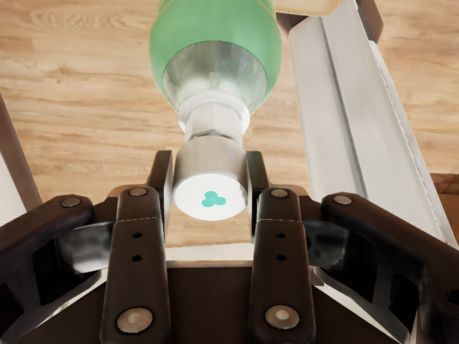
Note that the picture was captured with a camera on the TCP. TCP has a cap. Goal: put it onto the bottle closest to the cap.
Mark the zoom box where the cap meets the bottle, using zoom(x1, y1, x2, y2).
zoom(150, 100, 270, 220)
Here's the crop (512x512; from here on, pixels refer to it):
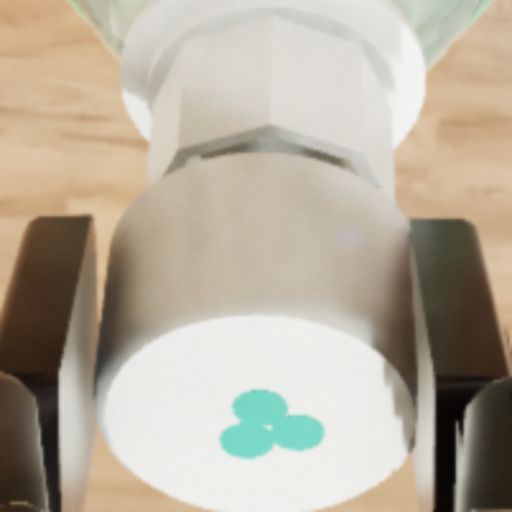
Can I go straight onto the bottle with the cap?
Not yet. Tilt the cap's back end 4.1° further from the camera, pivoting on its leading end. Then guide it straight on.
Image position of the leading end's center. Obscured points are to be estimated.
[265, 270]
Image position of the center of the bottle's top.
[270, 215]
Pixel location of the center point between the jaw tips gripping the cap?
[261, 311]
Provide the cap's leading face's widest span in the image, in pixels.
313
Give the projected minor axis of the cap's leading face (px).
220
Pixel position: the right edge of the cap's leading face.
[421, 276]
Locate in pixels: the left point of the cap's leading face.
[108, 264]
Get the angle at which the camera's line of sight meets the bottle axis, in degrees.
47.3
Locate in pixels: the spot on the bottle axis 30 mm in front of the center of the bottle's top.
[260, 466]
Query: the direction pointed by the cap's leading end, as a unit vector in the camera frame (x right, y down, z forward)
[0.00, -0.72, 0.69]
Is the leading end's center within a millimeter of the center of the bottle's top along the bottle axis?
no
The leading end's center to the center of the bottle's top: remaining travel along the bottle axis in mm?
7.2 mm
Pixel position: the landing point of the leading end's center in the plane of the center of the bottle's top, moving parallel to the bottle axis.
[267, 215]
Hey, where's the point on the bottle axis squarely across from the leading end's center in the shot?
[268, 270]
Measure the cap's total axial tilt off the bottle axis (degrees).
4.1
